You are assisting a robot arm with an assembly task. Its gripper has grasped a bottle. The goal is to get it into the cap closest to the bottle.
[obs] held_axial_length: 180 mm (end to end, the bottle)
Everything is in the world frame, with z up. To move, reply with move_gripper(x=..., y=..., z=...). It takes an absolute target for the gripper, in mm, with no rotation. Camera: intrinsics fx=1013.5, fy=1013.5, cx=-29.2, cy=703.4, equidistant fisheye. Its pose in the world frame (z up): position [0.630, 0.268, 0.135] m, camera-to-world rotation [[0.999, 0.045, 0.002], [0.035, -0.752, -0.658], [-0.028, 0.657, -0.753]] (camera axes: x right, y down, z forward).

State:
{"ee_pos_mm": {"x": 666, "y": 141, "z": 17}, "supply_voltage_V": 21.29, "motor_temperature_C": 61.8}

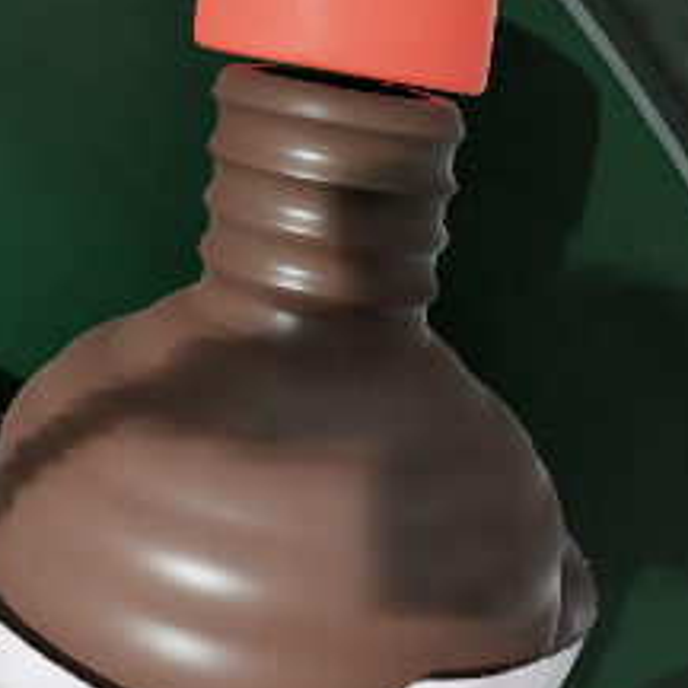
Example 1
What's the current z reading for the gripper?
17 mm
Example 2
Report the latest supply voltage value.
21.29 V
